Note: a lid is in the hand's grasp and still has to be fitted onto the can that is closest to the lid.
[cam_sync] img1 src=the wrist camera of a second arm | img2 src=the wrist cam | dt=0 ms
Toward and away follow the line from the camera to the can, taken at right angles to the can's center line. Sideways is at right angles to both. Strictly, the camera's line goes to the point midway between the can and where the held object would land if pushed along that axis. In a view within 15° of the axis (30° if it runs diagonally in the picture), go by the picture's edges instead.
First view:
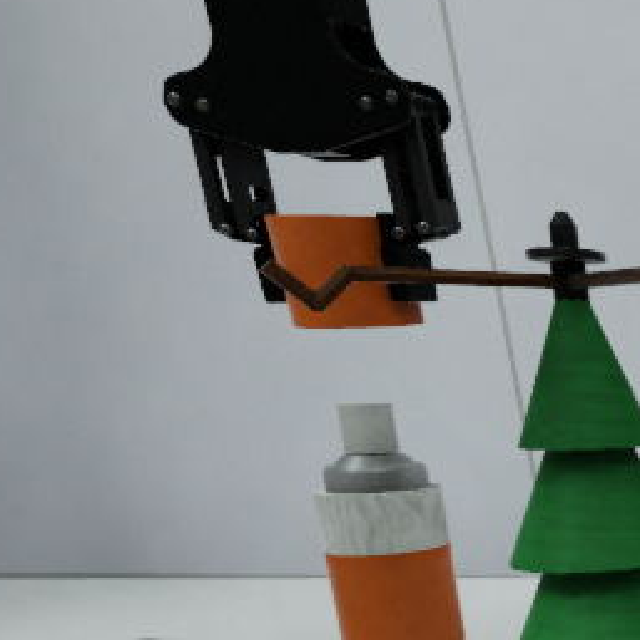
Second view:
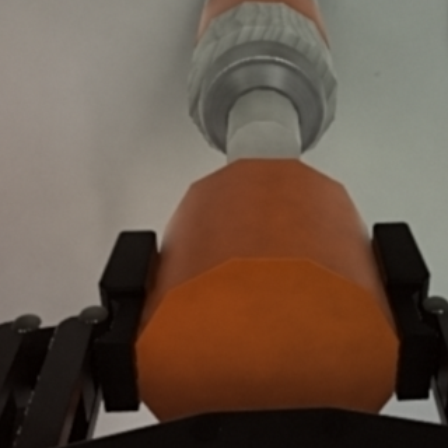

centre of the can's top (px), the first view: [364, 403]
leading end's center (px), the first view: [361, 325]
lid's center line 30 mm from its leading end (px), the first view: [342, 244]
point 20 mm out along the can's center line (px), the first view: [355, 351]
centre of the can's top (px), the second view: [263, 155]
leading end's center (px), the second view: [267, 249]
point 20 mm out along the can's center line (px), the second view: [264, 197]
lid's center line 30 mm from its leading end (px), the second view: [268, 334]
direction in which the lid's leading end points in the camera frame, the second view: [-0.06, -0.42, 0.90]
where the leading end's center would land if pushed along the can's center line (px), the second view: [265, 179]
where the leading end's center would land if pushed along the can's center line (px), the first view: [375, 402]
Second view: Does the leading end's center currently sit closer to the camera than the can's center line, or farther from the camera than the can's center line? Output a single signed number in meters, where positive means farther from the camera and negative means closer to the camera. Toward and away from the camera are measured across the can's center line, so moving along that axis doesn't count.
0.0067
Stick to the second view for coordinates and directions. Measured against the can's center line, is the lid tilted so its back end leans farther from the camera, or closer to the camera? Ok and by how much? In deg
closer, 5.7°
